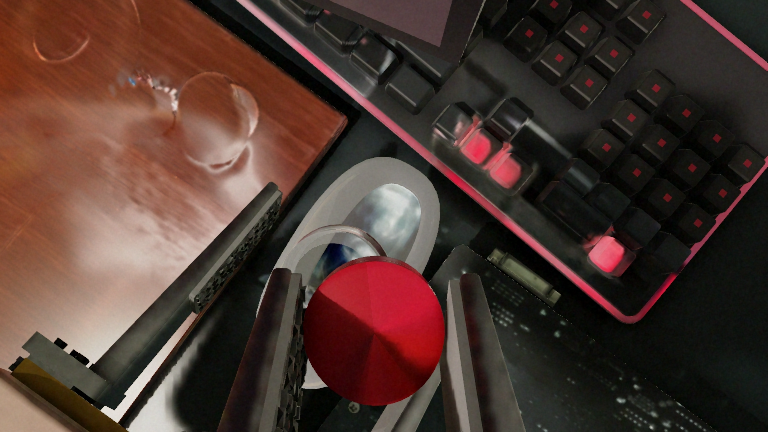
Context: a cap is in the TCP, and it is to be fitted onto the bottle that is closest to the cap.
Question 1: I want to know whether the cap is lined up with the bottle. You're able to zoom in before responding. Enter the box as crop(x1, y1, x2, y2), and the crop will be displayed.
crop(210, 112, 530, 432)
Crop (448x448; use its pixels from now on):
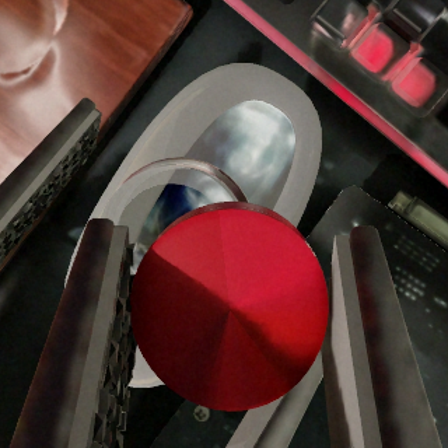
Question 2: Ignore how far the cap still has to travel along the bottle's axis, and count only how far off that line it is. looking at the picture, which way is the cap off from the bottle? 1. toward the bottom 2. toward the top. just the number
1
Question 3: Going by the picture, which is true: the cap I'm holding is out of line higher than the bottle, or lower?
lower
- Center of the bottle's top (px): (171, 239)
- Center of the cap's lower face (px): (231, 292)
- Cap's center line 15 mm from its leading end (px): (230, 307)
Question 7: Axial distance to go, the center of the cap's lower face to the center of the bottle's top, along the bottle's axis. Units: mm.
Can't tell exactly when looking along the axis: roughly 0 to 5 mm. A side view would settle it.
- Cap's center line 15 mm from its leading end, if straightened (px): (229, 305)
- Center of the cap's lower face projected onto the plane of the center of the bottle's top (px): (231, 291)
